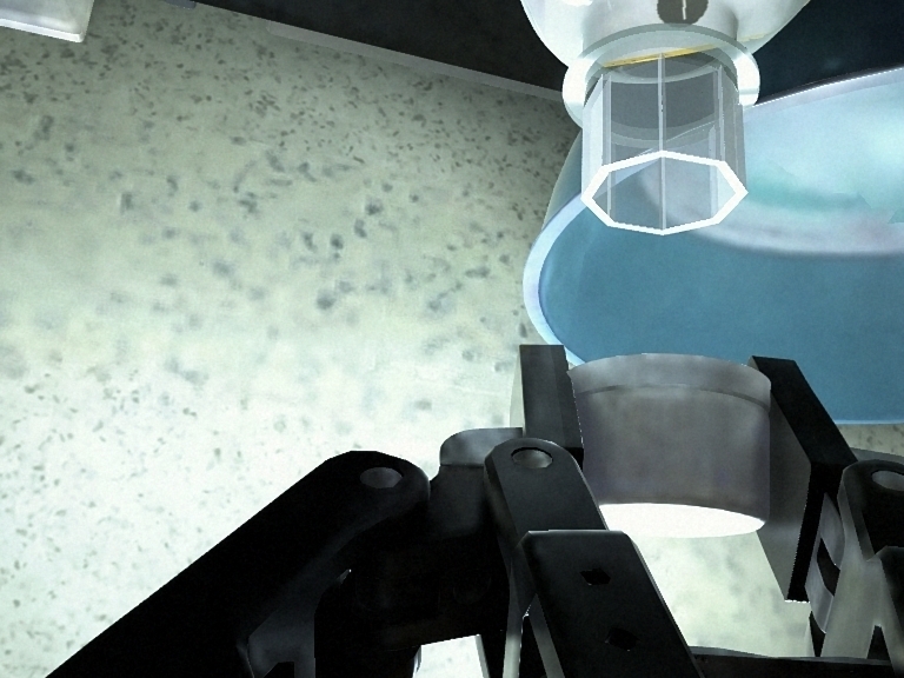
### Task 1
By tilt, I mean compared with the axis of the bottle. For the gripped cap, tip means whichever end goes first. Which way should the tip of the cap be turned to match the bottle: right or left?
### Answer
Left
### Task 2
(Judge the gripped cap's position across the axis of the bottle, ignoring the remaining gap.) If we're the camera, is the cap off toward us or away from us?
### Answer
away from us
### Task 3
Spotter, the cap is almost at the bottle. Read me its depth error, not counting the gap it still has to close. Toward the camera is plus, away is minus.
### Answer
-2.2 mm
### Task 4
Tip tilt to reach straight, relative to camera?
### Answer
7° away from the camera.
